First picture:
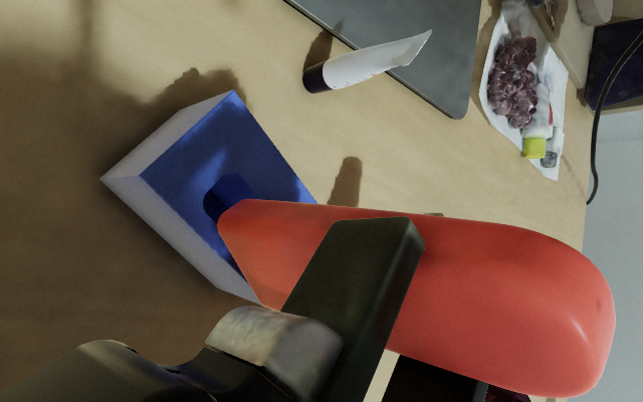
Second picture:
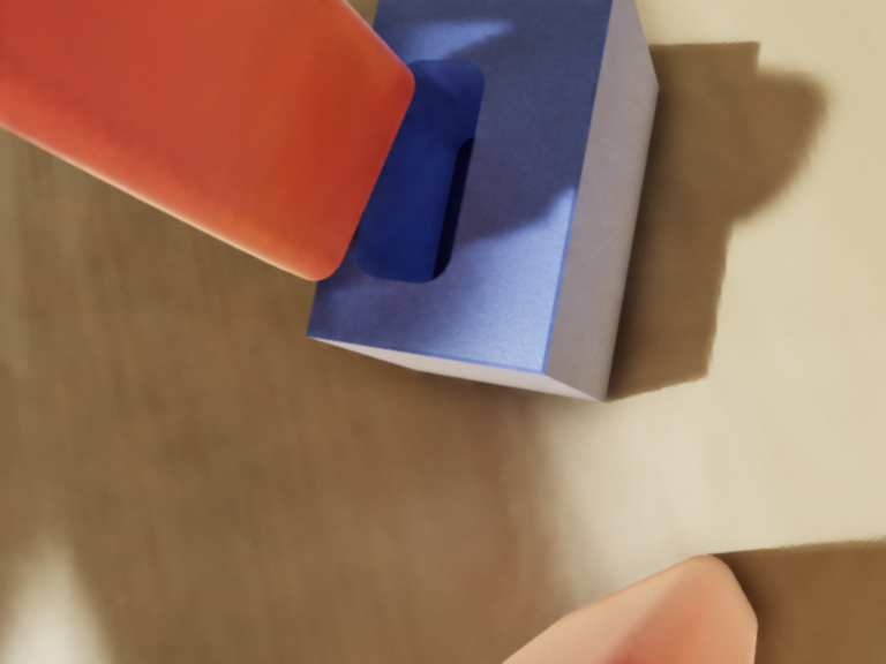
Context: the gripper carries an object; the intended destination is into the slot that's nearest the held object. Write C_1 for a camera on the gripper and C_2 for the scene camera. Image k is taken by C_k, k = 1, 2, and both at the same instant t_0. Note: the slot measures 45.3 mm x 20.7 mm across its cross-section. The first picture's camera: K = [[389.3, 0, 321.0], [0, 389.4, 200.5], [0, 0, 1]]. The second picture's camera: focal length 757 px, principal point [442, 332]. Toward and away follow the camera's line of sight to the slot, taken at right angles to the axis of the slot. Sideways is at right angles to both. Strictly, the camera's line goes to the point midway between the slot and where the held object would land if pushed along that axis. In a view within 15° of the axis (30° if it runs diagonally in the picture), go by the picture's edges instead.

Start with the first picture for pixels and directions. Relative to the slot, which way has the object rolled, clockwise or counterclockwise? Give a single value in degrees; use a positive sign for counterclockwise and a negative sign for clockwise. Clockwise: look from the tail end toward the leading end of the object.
-13.0
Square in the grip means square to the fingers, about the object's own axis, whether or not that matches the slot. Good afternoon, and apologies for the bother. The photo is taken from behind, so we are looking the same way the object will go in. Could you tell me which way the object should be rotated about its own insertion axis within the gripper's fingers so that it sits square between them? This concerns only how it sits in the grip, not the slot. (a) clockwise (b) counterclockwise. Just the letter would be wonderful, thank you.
b
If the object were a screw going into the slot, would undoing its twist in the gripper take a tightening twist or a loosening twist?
It would take a loosening twist of 13.7 degrees.
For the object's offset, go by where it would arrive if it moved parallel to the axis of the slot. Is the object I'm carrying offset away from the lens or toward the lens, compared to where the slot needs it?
It's offset toward the lens.
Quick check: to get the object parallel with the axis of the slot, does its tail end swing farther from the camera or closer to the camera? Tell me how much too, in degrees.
farther, 0.7°
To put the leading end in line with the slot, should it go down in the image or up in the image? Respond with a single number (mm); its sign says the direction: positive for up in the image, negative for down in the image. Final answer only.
+11
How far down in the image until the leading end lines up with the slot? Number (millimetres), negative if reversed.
-11
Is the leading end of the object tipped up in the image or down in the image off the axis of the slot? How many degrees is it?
down, 0.2°
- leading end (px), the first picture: [258, 254]
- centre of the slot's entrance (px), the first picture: [250, 224]
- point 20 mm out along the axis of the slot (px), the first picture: [279, 227]
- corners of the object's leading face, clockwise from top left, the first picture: [210, 220], [250, 193], [297, 282], [265, 313]
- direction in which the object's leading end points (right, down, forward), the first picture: [-0.66, -0.01, 0.75]
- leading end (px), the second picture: [339, 167]
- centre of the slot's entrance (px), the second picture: [419, 168]
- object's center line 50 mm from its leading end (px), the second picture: [135, 15]
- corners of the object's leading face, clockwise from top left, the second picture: [346, 52], [426, 71], [331, 289], [256, 258]
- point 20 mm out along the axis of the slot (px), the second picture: [370, 125]
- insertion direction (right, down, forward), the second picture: [0.39, 0.17, 0.90]
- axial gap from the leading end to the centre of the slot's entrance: 12 mm
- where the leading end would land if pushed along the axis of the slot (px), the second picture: [369, 188]
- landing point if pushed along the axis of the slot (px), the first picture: [242, 250]
